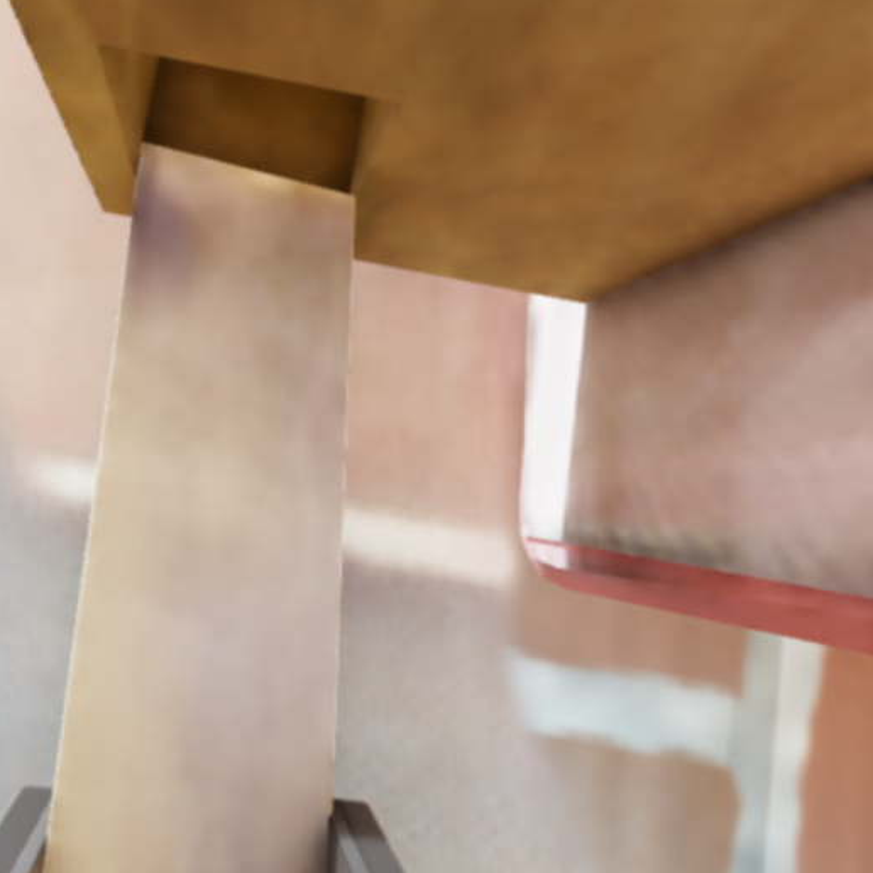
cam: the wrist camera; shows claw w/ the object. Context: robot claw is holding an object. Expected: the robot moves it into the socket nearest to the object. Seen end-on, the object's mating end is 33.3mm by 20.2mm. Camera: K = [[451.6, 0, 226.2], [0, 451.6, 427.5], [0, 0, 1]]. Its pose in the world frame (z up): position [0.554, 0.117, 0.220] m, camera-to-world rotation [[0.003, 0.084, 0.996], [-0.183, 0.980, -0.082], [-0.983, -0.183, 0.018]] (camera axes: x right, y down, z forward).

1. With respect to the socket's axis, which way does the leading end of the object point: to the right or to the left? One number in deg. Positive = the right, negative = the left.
-5
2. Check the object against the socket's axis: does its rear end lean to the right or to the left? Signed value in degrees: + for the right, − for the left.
5
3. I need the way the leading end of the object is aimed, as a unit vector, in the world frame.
[0.10, -0.99, 0.09]
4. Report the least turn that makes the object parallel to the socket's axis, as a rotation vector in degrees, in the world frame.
[5, 0, -6]
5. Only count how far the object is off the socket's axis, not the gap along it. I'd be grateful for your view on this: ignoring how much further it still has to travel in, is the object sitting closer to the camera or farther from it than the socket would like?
farther
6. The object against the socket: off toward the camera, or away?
away
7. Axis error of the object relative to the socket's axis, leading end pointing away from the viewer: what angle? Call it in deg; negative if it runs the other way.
6
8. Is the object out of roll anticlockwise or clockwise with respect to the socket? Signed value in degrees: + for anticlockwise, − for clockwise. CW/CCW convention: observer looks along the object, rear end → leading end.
-10
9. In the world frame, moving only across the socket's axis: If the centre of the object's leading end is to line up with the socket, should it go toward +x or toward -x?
-x
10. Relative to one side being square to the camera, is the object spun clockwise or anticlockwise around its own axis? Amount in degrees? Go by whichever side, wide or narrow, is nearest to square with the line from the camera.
Clockwise, 10°
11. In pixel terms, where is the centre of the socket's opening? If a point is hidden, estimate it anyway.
(244, 146)
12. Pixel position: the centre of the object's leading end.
(238, 211)
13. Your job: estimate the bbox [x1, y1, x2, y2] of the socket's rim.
[96, 43, 404, 216]
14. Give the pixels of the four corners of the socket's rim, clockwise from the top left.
(96, 43), (404, 103), (345, 216), (134, 175)
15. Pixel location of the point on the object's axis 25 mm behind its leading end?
(225, 351)
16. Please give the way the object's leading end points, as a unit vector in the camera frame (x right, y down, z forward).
[0.09, -0.98, 0.18]
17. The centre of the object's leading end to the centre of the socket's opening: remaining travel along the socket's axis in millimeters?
5.2 mm
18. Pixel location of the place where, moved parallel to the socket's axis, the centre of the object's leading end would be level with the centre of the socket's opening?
(243, 182)
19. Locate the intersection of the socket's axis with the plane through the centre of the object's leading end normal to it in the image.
(238, 178)
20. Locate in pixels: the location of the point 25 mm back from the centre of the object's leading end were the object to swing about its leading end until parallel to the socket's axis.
(210, 354)
